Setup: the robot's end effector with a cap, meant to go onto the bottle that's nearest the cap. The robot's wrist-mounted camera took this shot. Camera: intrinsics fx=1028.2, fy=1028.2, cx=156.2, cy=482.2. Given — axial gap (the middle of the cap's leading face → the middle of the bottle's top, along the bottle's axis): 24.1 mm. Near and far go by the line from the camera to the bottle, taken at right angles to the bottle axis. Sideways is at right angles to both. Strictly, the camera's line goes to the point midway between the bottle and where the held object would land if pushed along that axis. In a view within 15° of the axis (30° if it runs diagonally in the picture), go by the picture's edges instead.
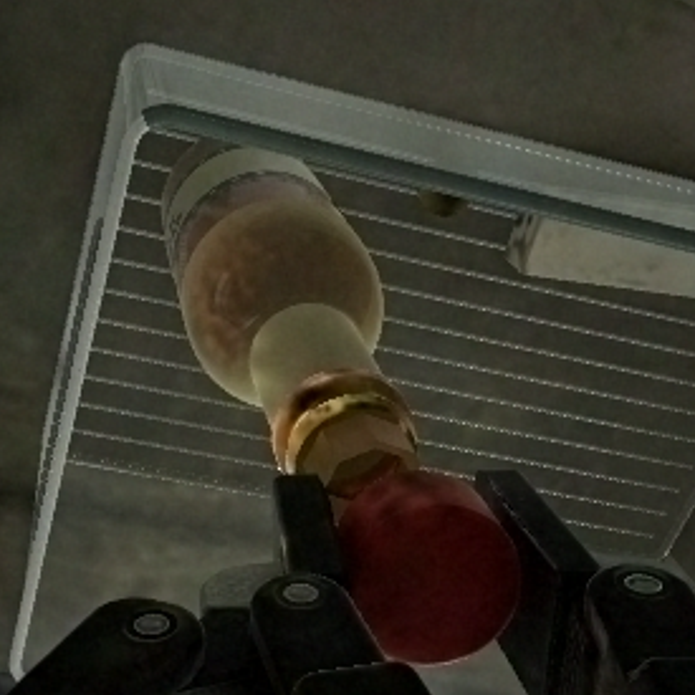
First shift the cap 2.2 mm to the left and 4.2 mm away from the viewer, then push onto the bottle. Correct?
Not yet. Swing the cap's back end 10° away from the viewer, pivoting on its leading end. Then make that move, and guide it straight on.
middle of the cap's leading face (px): (413, 547)
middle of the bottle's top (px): (370, 491)
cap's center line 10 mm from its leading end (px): (430, 577)
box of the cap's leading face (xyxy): [331, 469, 494, 621]
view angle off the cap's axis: 28°
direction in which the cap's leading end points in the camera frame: [0.00, -0.36, 0.93]
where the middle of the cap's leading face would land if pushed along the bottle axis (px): (373, 467)
